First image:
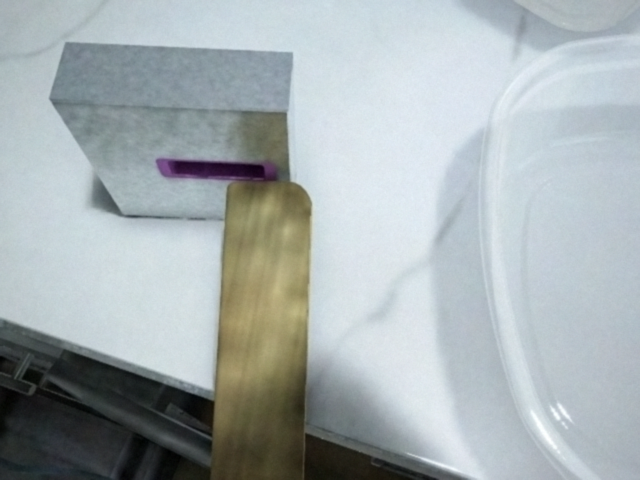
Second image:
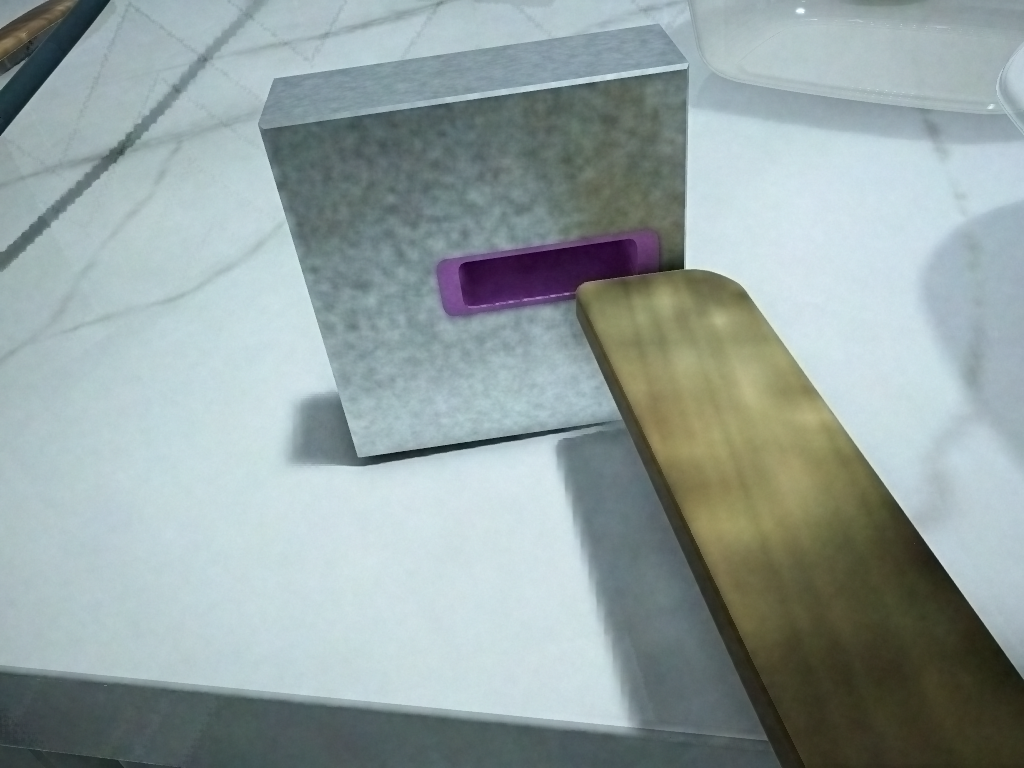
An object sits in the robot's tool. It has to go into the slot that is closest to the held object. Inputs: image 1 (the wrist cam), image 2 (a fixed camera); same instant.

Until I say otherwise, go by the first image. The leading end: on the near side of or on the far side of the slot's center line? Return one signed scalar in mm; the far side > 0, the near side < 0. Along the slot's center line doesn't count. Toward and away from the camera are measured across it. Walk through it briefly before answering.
The first image: leading end at (271, 184), slot at (217, 170)
The second image: leading end at (651, 285), slot at (549, 274)
Let g be the gap along the axis, d the offset away from the first image's camera, and s the offset to the right in the first image
s ≈ 18.6 mm
In the first image it looks 1.8 mm out along the axis: 0.86 g + 0.51 d - 0.03 s = 1.8
In the second image it looks 6.5 mm out along the axis: 0.53 g + 0.82 d + 0.23 s = 6.5
Solving: g = 1.8 mm, d = 1.5 mm
Final answer: 1.5
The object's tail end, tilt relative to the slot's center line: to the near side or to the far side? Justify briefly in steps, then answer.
Leading end at (271, 184)
50 mm back along its center line: (262, 321)
If it were straight, that would be at (259, 326)
The difference has a component of 4.3 px to the near side
At about 0.93 px/mm, that's 4.3 / 0.93 = 4.6 mm
Its tail end leans asin(4.6 / 50) = 5° that way, so its leading end points to the far side
Final answer: near side
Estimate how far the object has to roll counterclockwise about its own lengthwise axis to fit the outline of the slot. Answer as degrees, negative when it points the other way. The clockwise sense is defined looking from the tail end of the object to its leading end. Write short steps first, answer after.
Across its leading end, its midline runs from (241, 182) to (300, 186)
Matched to the slot, that would run from (242, 183) to (301, 184)
So it's rolled about 4° clockwise
Final answer: 4
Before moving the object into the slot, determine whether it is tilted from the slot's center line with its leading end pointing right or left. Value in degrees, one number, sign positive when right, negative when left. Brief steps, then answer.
Leading end at (271, 184)
50 mm back along its center line: (262, 321)
If it were straight, that would be at (259, 326)
The difference has a component of 1.4 px right
At about 3.32 px/mm, that's 1.4 / 3.32 = 0.4 mm
Its tail end leans asin(0.4 / 50) = 0° that way
Final answer: 0
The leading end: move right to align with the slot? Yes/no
no
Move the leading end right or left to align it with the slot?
left
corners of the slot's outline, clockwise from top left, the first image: (166, 160), (263, 164), (265, 180), (172, 175)
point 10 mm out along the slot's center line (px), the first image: (213, 196)
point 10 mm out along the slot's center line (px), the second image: (556, 304)
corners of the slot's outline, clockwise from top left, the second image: (456, 263), (637, 237), (638, 284), (464, 309)
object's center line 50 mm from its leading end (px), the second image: (741, 452)
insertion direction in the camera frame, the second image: [-0.09, -0.61, 0.78]
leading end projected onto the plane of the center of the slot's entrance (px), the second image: (649, 280)
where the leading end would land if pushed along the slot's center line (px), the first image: (271, 179)
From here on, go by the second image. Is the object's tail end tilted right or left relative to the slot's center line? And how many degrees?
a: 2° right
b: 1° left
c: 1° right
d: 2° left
a
